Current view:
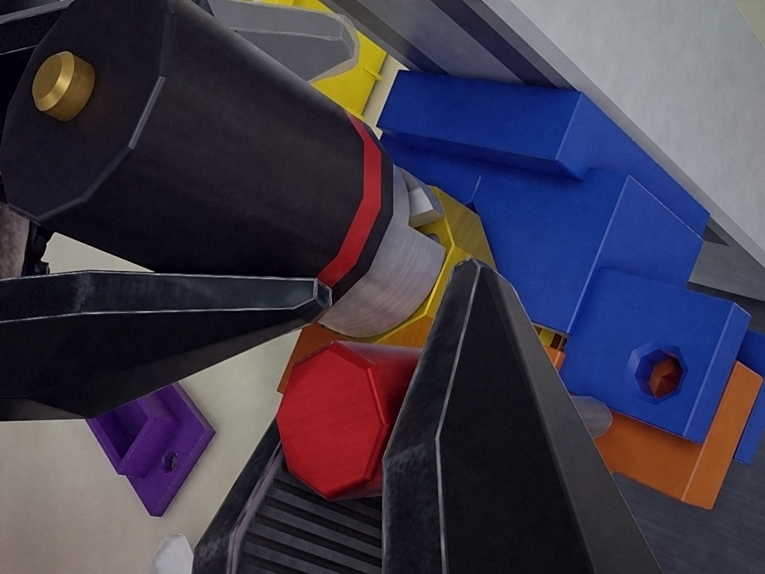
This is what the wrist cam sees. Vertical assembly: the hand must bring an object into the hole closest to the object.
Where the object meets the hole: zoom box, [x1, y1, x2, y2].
[410, 280, 700, 570]
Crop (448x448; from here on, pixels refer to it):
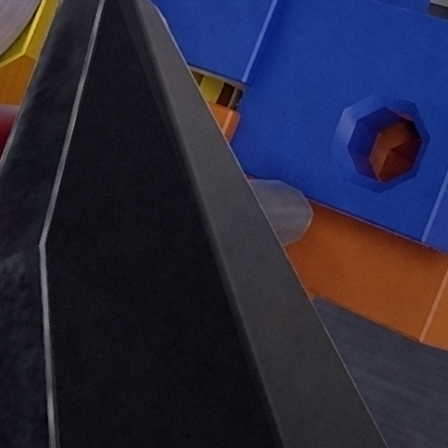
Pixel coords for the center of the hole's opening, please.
(379,142)
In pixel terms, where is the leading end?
(301,213)
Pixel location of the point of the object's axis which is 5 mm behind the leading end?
(278,214)
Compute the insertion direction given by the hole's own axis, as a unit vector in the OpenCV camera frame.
[0.62, 0.28, 0.73]
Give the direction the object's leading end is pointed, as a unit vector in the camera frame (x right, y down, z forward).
[0.63, 0.11, 0.77]
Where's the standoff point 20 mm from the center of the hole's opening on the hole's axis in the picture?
(291,95)
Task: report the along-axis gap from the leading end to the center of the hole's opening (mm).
6 mm
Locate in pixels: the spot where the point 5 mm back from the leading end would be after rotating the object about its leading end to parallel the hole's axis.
(278,204)
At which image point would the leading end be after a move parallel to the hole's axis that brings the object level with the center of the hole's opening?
(327,224)
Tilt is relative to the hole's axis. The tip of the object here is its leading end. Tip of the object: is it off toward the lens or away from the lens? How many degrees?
Away from the lens, 4°
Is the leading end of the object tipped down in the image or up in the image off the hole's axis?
Up
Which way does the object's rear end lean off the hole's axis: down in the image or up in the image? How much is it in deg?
Down, 10 deg
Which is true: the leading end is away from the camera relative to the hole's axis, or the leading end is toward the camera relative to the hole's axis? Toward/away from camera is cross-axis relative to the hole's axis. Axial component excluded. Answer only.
Away
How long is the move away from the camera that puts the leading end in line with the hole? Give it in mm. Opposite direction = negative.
-1
